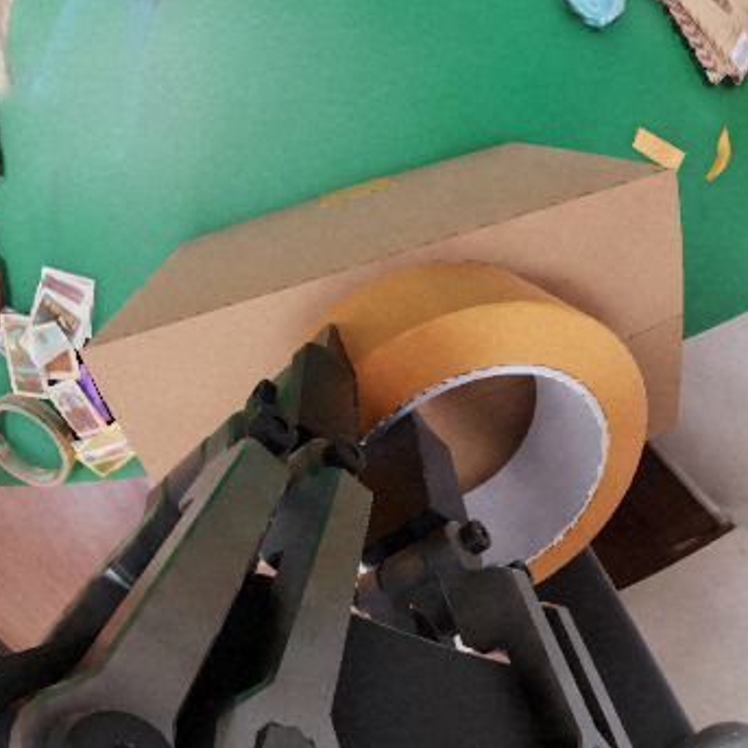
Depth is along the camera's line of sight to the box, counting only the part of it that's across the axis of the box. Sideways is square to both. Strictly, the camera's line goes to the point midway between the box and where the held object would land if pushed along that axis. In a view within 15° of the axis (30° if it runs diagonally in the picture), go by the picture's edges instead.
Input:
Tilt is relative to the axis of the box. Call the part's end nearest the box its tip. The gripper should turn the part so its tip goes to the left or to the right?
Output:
So the tip goes to the right.

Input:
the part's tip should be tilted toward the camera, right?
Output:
yes

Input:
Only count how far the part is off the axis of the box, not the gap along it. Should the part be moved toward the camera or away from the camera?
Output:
away from the camera
